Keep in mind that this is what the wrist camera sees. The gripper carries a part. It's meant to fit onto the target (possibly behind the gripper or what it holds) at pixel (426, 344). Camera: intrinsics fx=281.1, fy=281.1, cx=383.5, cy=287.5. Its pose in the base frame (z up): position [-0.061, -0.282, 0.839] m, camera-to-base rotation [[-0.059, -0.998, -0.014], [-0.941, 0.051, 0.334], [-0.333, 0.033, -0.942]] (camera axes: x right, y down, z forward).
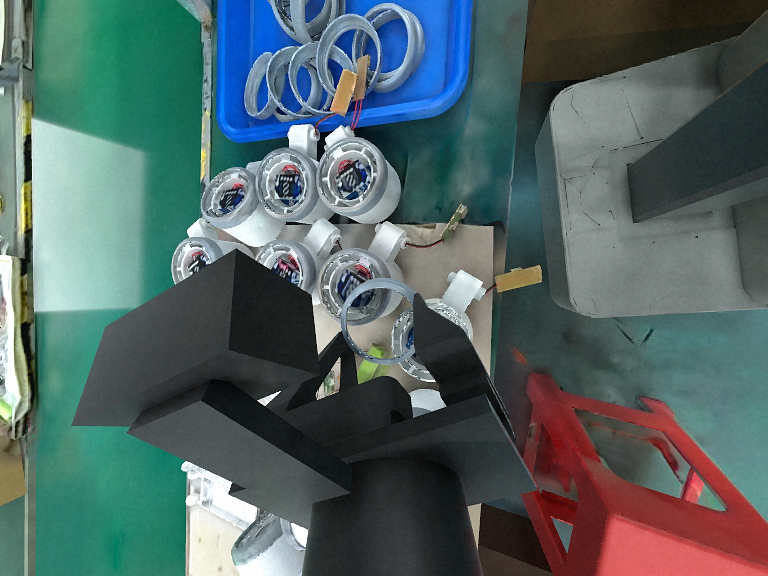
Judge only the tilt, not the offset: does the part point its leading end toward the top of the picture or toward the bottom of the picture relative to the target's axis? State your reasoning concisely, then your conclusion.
Leading end at (384, 320)
10 mm back along its center line: (381, 324)
If it were straight, that would be at (379, 322)
The difference has a component of 1.9 px toward the bottom of the picture
At about 1.49 px/mm, that's 1.9 / 1.49 = 1.3 mm
Its back end leans asin(1.3 / 10) = 7° that way, so its leading end points toward the top of the picture
Final answer: up

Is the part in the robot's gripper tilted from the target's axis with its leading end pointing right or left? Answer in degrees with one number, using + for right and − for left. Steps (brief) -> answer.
Leading end at (384, 320)
10 mm back along its center line: (381, 324)
If it were straight, that would be at (379, 322)
The difference has a component of 2.1 px right
At about 1.41 px/mm, that's 2.1 / 1.41 = 1.5 mm
Its back end leans asin(1.5 / 10) = 9° that way, so its leading end points left
Final answer: -9

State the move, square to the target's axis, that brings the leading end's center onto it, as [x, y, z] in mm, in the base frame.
[-18.7, -27.5, 0.0]

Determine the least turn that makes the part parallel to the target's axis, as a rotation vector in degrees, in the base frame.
[-8, 8, 0]

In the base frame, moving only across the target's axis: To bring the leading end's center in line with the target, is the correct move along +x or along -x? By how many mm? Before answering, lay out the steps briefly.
Move right ≈ 28.6 mm, along [-0.06, -1.00, 0.00]
Move toward the bottom of the picture ≈ 16.9 mm, along [-1.00, 0.06, 0.00]
x: 28.6 × -0.06 + 16.9 × -1.0 = -18.6 mm
Final answer: -x, 18.6 mm

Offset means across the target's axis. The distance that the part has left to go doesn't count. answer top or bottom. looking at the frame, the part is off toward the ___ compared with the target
top
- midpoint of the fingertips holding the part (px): (381, 318)
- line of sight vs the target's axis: 17°
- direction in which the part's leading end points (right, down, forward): [0.19, -0.16, 0.97]
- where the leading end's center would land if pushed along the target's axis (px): (387, 318)
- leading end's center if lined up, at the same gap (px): (424, 347)
